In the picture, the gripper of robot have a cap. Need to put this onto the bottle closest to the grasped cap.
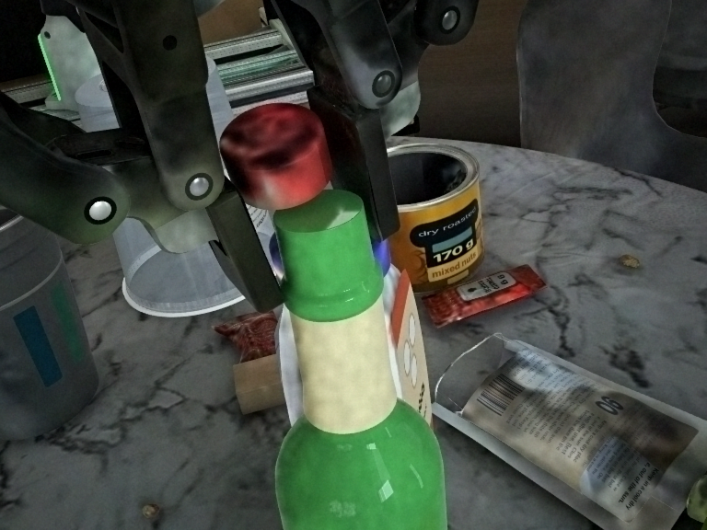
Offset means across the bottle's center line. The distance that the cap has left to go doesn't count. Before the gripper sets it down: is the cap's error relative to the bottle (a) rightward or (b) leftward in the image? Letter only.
b

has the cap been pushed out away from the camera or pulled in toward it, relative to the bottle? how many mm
pushed out away from the camera, 12 mm

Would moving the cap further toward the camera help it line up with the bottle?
Yes

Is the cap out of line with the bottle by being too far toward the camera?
No

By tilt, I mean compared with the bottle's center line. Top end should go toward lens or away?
away
